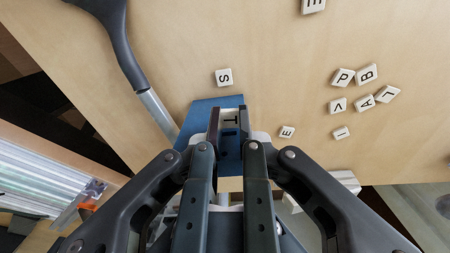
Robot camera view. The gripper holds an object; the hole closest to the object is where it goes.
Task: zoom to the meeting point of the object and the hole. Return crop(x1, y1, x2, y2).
crop(180, 50, 280, 150)
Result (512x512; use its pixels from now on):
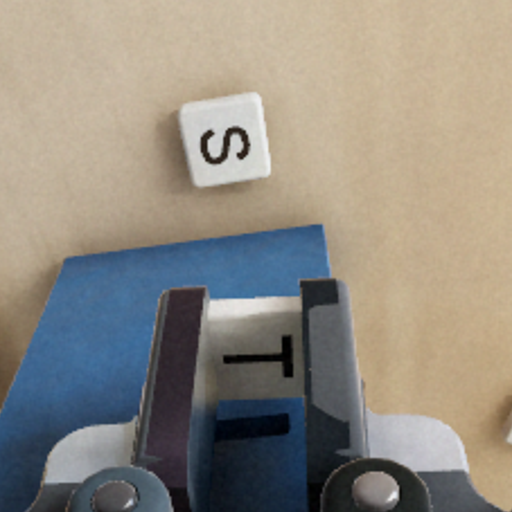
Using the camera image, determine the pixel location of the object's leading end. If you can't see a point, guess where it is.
(261, 393)
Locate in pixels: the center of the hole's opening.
(231, 429)
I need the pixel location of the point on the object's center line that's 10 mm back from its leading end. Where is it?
(257, 348)
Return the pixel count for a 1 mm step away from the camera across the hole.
3.7
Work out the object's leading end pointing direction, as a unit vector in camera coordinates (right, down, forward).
[0.08, 0.73, 0.68]
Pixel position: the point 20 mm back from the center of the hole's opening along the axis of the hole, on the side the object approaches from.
(211, 334)
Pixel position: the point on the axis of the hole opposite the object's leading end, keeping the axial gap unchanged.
(227, 409)
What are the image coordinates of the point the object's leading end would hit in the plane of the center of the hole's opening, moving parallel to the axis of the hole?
(264, 412)
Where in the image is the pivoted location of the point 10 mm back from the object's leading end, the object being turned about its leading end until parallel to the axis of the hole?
(252, 345)
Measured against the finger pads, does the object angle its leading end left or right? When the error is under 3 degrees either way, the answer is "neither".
neither
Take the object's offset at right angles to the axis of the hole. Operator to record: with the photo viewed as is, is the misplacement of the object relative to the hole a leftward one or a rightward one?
Rightward
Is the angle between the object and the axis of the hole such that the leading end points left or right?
Left
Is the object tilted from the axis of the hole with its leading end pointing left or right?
Left
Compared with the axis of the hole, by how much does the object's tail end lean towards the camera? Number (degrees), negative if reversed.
6
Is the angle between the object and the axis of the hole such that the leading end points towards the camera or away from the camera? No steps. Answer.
Away
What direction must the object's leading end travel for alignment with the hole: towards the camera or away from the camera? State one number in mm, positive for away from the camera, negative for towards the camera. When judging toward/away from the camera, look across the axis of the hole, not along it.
-3
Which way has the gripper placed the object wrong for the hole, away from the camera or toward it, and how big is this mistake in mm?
Away from the camera, 3 mm.
